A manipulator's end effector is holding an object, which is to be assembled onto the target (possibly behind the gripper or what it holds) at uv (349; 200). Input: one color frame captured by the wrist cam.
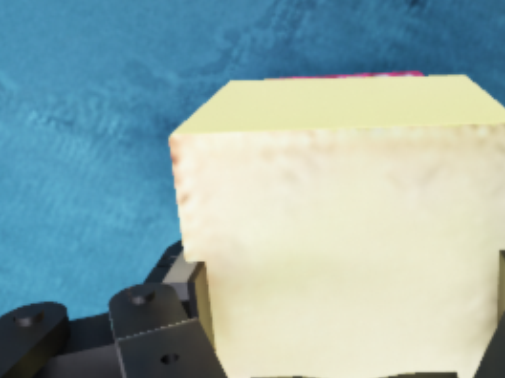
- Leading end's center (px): [352, 192]
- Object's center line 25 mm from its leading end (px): [353, 222]
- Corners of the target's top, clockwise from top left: [259, 78], [426, 70], [439, 322], [271, 330]
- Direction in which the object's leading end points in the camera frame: [0.00, -0.28, 0.96]
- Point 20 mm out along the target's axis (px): [349, 205]
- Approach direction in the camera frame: [0.00, 0.01, 1.00]
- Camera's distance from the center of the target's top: 21.1 cm

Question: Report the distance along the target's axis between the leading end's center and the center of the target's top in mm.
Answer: Hard to tell from nearly end-on: about 13 to 35 mm. A look from the side would settle it.
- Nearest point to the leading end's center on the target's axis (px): [349, 204]
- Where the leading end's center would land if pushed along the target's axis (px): [351, 189]
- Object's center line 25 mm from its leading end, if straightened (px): [354, 198]

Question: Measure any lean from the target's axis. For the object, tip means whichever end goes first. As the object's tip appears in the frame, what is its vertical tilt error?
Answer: Tip tilted up

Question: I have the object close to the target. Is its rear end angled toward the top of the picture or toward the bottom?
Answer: Bottom

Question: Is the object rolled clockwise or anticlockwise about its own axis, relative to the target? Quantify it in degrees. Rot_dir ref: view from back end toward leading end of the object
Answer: 0 degrees

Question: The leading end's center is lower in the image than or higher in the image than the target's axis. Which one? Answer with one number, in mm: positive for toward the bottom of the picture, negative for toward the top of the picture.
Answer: -3.9

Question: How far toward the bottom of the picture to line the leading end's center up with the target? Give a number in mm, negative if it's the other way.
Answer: 3.9
